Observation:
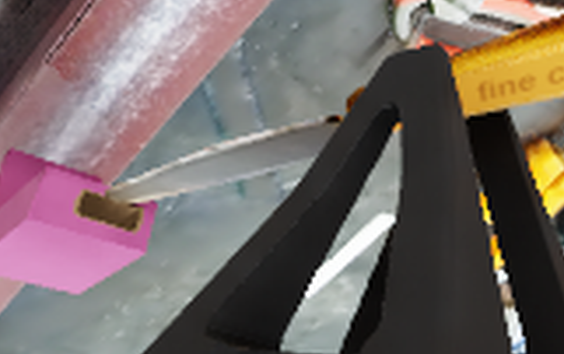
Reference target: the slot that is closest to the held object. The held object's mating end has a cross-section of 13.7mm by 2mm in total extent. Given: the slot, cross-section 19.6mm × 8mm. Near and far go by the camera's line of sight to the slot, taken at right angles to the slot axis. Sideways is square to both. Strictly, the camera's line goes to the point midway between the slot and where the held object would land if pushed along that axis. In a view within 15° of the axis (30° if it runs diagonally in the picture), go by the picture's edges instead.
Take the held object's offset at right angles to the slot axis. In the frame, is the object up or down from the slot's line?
It's up from the line in the frame.

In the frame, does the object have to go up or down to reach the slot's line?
It has to go down in the frame.

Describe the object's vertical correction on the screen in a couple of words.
Move it down

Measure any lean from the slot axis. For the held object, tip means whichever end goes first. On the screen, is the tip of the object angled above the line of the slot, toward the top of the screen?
Yes
